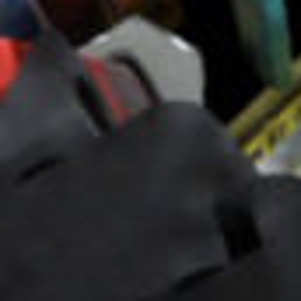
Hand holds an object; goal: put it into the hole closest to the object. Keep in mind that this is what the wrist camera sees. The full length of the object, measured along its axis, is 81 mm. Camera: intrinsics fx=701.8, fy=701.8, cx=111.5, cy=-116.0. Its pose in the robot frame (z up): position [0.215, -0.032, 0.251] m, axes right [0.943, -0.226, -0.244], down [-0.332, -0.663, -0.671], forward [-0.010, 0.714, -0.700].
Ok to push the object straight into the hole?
No. Tilt the object's rear end 16.7 degrees right and 9.7 degrees down in the image, pivoting on its leading end. Then slide it straight in.
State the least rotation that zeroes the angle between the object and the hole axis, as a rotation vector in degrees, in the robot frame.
[15, 10, 8]
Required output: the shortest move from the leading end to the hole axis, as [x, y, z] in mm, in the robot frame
[0.1, 0.2, 0.1]
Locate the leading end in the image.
(133,103)
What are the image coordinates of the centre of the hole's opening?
(134,99)
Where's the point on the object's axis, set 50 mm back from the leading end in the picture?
(65,98)
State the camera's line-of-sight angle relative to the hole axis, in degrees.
9.0 degrees
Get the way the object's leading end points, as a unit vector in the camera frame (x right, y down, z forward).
[0.35, 0.30, 0.89]
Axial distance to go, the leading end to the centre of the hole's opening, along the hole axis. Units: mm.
Unclear when looking along the axis: roughly 0 to 10 mm. A look from the side would settle it.
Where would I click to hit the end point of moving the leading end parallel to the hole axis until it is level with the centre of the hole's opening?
(134,100)
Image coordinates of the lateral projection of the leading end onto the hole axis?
(133,102)
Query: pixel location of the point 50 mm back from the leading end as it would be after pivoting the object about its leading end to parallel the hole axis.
(125,139)
